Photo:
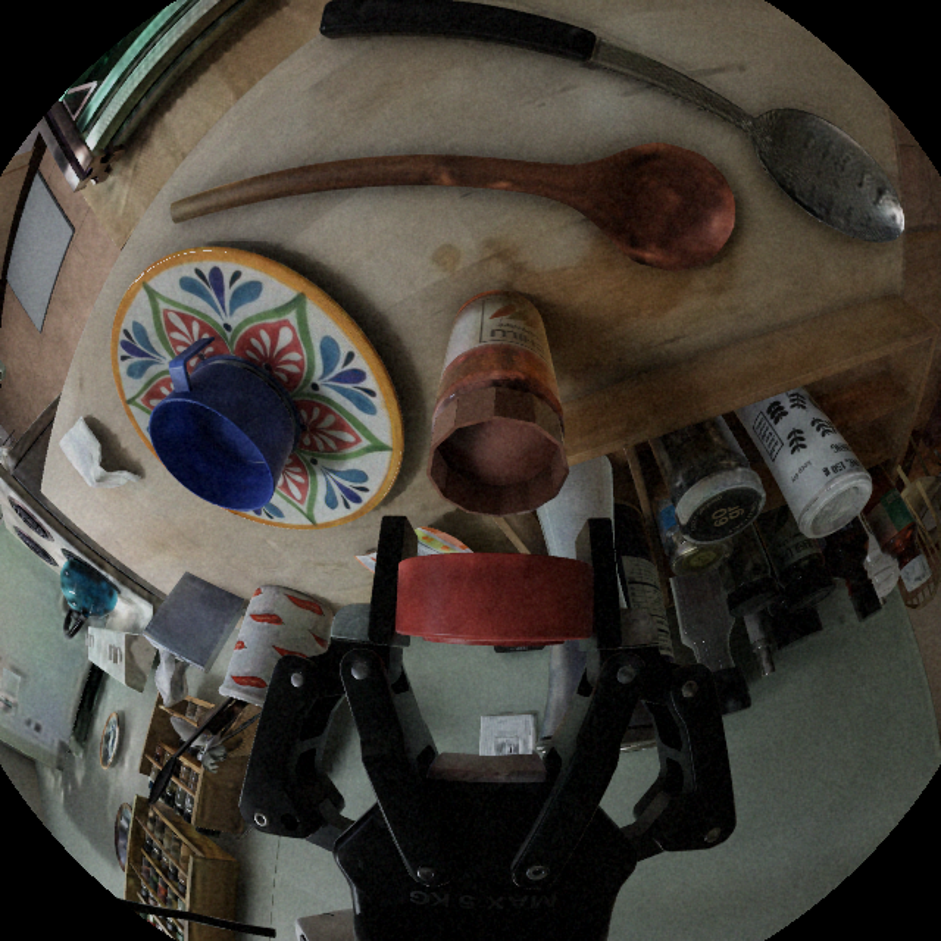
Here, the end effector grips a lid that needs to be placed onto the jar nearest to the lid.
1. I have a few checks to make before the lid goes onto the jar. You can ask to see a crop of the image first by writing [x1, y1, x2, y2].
[300, 340, 630, 670]
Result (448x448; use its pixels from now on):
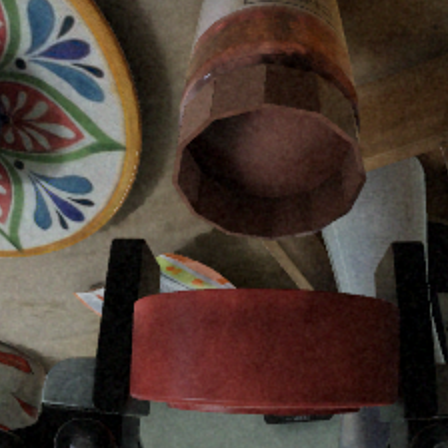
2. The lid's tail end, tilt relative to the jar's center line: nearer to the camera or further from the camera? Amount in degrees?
20 degrees further
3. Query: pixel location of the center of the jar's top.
[268, 181]
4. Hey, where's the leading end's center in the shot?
[266, 314]
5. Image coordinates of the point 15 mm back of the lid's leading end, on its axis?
[264, 384]
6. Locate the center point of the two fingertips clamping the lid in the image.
[267, 241]
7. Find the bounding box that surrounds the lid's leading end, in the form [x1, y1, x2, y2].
[134, 287, 399, 331]
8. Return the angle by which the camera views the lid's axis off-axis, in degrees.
81
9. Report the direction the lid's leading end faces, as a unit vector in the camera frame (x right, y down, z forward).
[0.04, -0.91, 0.41]
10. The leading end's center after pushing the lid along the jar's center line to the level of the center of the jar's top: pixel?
[268, 188]
